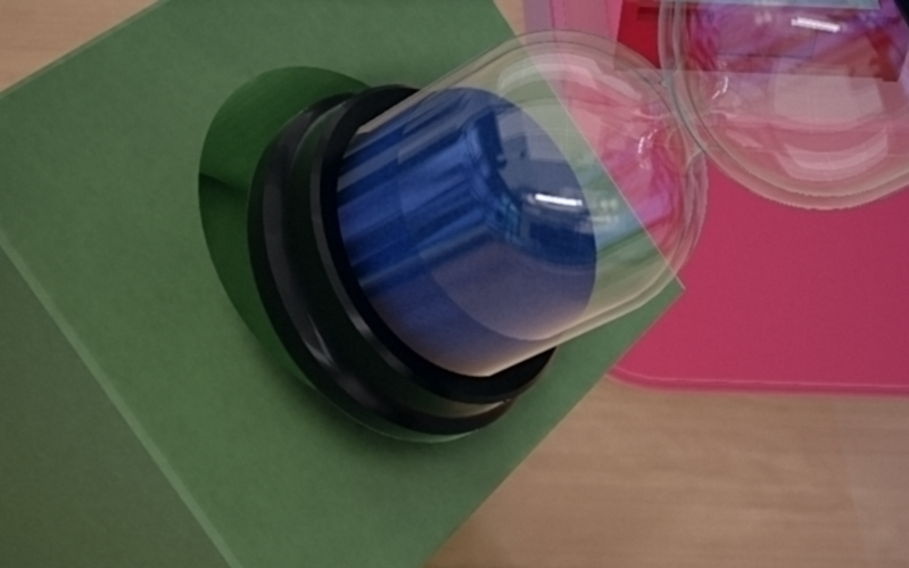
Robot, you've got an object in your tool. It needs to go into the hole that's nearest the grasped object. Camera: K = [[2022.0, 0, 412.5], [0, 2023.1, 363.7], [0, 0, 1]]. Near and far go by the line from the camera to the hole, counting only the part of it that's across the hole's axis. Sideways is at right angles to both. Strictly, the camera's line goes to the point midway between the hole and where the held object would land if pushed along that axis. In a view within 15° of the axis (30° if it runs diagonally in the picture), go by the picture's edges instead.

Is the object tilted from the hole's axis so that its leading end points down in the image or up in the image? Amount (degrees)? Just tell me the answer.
Up, 1°
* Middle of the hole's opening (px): (352, 235)
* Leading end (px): (388, 271)
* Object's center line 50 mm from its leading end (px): (678, 117)
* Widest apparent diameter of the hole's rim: 370 px
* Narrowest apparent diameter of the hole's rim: 258 px
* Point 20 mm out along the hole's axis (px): (451, 176)
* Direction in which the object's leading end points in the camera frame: [-0.65, 0.31, 0.69]
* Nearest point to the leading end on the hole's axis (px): (376, 221)
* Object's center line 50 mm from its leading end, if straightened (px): (672, 111)
